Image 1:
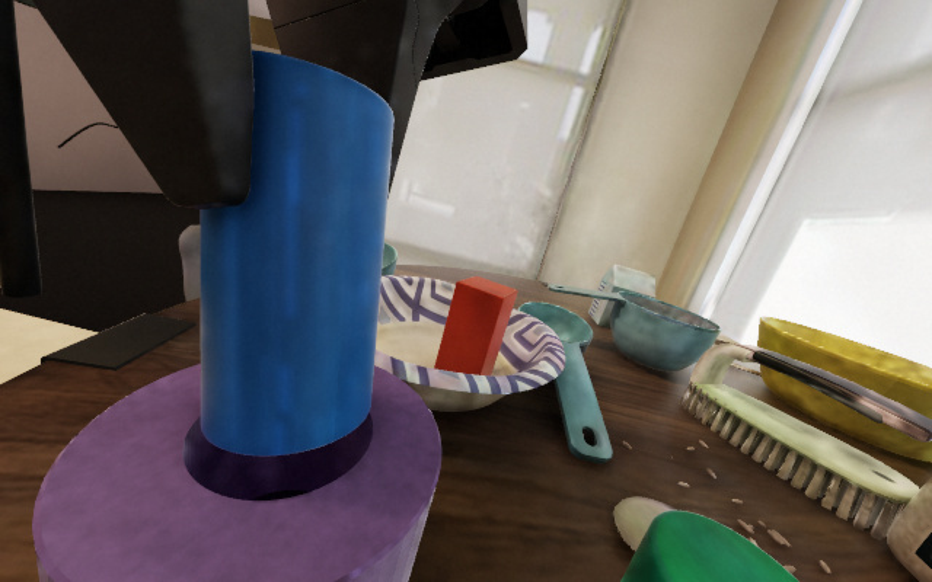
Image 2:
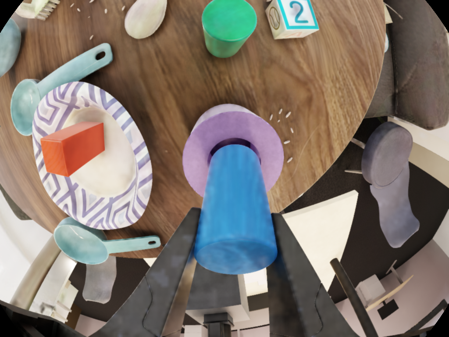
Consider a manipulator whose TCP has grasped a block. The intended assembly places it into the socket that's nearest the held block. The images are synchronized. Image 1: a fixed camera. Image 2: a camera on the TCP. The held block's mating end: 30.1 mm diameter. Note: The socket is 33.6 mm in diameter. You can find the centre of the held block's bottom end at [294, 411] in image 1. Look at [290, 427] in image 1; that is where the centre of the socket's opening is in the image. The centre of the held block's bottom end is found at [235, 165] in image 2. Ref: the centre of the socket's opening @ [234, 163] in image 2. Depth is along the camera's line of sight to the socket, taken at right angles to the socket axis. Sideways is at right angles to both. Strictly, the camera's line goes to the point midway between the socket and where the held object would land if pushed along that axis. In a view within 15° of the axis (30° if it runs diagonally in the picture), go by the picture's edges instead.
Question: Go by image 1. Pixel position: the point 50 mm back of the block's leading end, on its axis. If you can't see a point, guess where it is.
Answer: [303, 154]

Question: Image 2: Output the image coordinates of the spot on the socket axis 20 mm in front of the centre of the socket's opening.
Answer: [238, 179]

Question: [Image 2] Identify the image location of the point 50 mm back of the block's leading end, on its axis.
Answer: [236, 237]

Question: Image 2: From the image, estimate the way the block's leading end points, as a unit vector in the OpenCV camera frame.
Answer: [0.03, -0.57, 0.82]

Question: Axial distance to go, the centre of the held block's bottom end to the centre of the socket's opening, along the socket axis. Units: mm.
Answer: 4.1 mm

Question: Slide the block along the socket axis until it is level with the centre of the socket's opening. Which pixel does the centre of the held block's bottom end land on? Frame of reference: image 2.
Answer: [234, 163]

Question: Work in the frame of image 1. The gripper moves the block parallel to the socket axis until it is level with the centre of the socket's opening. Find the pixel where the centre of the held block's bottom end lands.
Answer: [292, 427]

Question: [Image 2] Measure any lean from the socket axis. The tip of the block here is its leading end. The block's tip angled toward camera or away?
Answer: toward

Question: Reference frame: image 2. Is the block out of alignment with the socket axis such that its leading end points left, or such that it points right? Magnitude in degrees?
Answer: Right, 7°

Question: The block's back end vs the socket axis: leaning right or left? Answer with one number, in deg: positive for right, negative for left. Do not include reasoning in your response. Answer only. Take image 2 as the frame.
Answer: -7

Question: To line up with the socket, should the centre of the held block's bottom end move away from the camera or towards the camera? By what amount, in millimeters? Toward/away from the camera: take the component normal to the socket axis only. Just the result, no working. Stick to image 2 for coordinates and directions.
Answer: Away, 0.5 mm
